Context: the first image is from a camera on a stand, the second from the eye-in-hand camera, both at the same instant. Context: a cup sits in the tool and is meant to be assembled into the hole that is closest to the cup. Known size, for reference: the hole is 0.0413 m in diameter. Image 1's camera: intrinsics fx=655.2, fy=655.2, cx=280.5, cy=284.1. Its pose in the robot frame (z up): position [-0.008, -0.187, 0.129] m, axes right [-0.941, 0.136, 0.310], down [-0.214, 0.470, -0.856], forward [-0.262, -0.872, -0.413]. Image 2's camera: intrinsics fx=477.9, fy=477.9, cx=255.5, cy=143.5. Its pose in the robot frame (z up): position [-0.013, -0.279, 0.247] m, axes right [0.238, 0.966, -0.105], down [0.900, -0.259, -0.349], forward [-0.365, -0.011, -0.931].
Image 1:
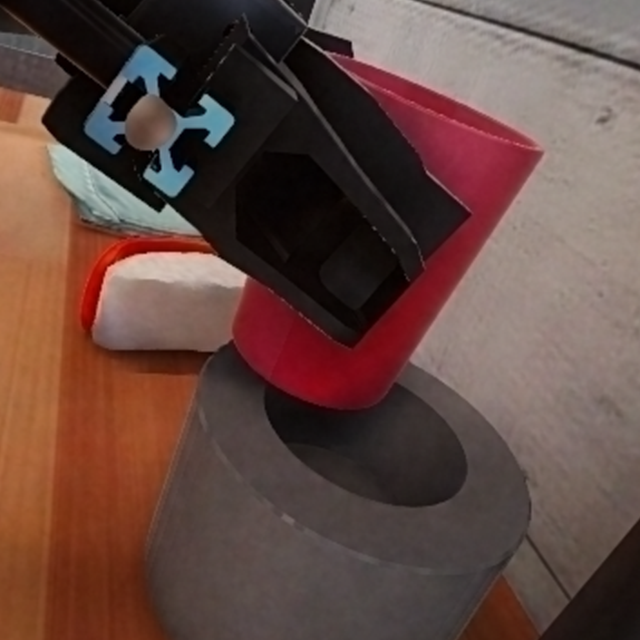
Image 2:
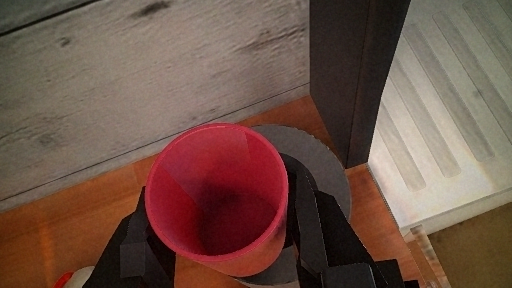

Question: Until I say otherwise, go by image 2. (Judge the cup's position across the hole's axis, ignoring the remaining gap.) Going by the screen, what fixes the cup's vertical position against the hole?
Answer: Bring it higher

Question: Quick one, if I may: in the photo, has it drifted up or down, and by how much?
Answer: Down, 13.8 mm

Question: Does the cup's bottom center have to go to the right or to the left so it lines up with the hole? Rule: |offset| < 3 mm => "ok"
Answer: right

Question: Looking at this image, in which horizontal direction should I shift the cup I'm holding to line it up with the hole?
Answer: To the right.

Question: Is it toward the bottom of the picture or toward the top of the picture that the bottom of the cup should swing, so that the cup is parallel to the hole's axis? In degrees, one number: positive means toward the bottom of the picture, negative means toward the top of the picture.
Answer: -3.1

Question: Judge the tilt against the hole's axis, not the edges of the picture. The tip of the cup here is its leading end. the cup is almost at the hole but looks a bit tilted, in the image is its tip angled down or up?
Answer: its tip is angled down.
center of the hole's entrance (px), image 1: (365, 423)
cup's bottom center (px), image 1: (308, 356)
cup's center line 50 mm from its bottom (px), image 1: (418, 124)
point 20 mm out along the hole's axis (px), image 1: (406, 338)
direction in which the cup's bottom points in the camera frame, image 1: [-0.36, 0.84, 0.40]
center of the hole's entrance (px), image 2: (267, 199)
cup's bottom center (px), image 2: (242, 232)
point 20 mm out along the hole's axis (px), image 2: (263, 186)
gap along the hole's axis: 4.6 mm
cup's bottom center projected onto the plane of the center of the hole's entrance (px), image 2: (243, 234)
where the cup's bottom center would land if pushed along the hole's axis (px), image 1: (301, 374)

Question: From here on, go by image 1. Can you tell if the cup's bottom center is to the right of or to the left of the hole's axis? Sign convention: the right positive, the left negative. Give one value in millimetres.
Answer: -15.5

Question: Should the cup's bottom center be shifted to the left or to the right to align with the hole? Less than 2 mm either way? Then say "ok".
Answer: right

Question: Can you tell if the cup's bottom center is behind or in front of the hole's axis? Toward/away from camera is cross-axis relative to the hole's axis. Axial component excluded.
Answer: behind
